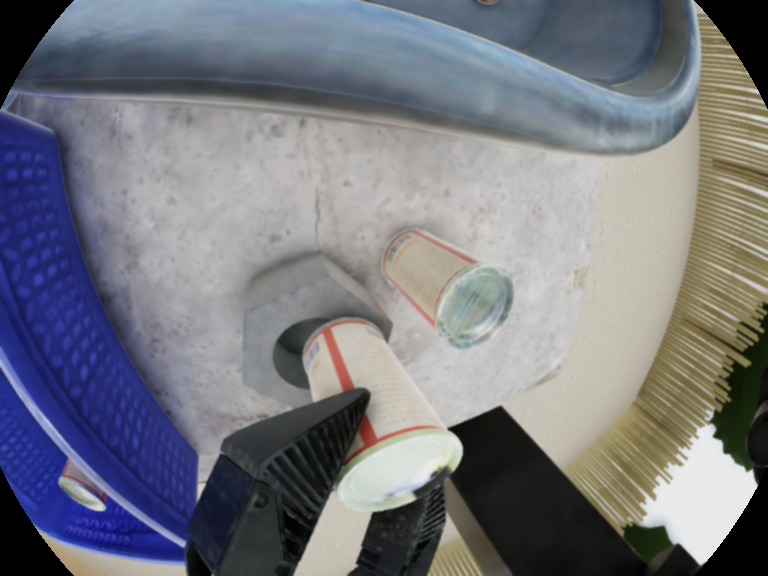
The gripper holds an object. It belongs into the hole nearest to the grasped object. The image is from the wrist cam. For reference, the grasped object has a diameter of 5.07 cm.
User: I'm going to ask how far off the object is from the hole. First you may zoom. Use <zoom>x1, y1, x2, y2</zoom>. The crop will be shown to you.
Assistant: <zoom>230, 230, 510, 510</zoom>
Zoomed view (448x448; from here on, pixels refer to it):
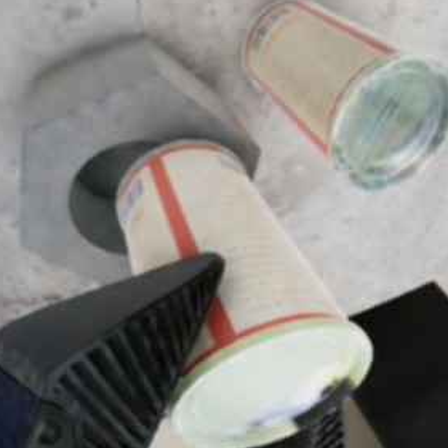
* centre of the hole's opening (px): [138, 202]
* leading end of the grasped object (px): [184, 200]
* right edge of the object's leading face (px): [248, 179]
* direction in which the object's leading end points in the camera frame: [-0.34, -0.35, 0.87]
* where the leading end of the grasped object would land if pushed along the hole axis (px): [181, 193]
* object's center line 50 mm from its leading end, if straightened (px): [223, 296]
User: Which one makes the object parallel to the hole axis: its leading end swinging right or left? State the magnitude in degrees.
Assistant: right, 1 deg
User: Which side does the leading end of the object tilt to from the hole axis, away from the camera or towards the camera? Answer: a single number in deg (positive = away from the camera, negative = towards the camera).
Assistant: +1
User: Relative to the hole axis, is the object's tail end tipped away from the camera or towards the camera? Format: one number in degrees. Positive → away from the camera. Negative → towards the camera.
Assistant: -1
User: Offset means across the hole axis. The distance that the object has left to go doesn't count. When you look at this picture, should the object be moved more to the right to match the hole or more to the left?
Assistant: left
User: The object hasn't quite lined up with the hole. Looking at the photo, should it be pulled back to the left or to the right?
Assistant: It should be pulled back to the left.
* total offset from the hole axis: 16.9 mm
